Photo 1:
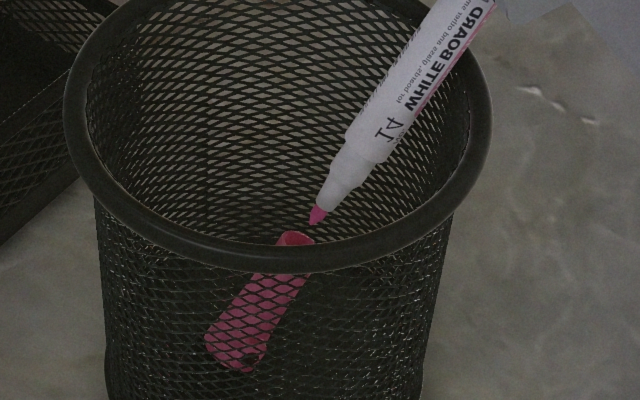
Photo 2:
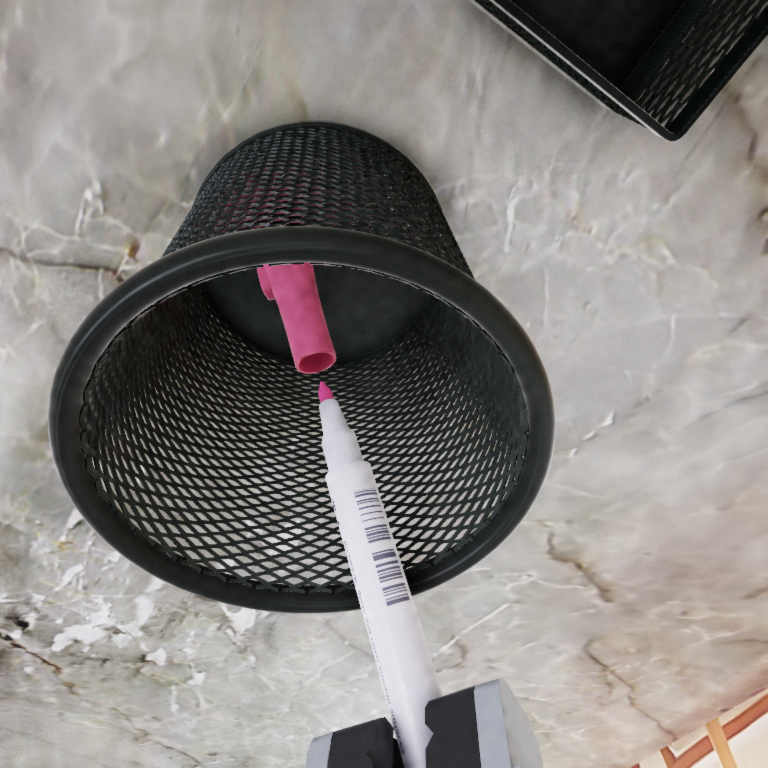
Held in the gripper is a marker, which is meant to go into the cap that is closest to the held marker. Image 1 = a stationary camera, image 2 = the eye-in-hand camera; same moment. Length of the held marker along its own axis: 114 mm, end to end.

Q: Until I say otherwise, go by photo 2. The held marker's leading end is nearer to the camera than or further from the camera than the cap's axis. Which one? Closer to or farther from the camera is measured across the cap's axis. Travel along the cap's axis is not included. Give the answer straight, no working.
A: nearer

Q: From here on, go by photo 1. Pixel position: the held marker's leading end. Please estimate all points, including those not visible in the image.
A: (310, 224)

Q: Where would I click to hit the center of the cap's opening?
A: (302, 246)

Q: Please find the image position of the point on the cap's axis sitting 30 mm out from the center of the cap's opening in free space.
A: (368, 152)

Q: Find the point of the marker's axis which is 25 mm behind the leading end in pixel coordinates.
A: (367, 144)

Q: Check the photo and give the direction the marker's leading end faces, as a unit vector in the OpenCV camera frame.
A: [-0.50, 0.72, 0.48]

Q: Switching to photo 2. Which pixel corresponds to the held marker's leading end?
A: (321, 382)

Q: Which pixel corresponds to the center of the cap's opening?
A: (316, 362)

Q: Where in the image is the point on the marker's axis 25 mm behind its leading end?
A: (348, 474)

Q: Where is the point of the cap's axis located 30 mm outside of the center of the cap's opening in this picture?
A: (346, 469)

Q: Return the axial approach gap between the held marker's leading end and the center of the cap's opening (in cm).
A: 0.7

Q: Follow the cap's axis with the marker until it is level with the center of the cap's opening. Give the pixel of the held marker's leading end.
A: (315, 359)

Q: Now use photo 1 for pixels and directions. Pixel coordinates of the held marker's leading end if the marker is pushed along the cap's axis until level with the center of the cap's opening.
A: (296, 244)

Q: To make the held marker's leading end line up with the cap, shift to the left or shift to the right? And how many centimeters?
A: 0.1 cm right

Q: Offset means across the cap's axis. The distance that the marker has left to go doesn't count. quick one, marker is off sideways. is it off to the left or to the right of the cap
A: to the left
